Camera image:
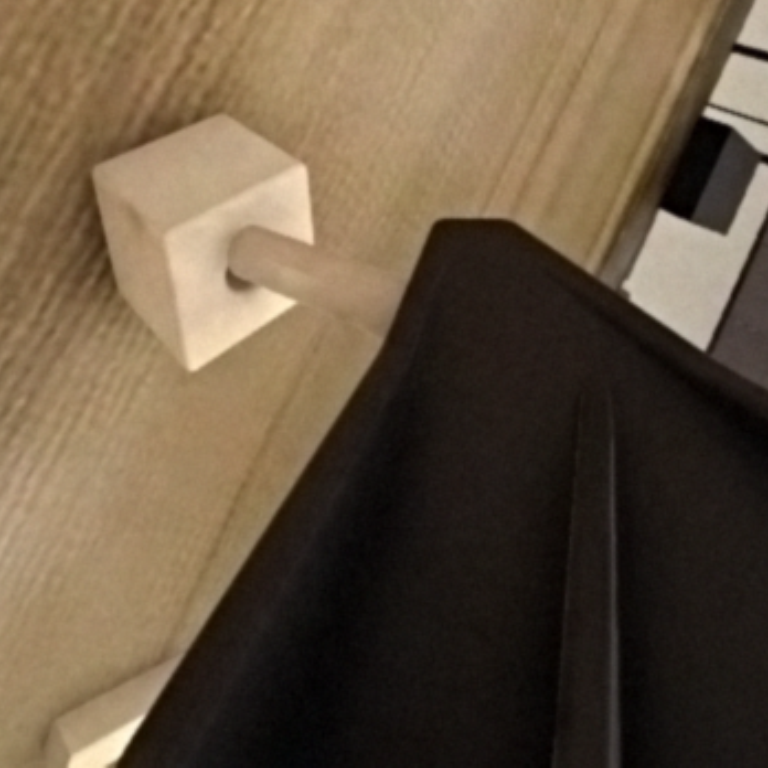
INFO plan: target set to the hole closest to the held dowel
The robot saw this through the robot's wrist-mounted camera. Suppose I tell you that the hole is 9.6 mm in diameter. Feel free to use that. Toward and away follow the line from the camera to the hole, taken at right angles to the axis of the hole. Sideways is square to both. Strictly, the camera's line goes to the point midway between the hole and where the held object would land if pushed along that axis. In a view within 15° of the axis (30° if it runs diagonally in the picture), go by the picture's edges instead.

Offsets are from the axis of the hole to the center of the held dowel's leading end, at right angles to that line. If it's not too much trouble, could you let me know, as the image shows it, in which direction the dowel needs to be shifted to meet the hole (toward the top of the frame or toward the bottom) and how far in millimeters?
Toward the bottom of the frame, 2 mm

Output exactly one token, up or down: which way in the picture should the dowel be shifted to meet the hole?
down

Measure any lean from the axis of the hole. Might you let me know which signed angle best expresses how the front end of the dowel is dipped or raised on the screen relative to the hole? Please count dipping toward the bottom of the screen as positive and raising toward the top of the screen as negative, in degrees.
+13°

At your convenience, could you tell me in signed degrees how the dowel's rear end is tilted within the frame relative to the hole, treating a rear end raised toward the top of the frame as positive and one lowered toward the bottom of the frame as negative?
+13°

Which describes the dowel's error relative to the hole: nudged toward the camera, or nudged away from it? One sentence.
It's nudged toward the camera.

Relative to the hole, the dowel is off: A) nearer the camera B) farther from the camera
A

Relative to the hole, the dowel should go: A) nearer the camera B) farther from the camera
B
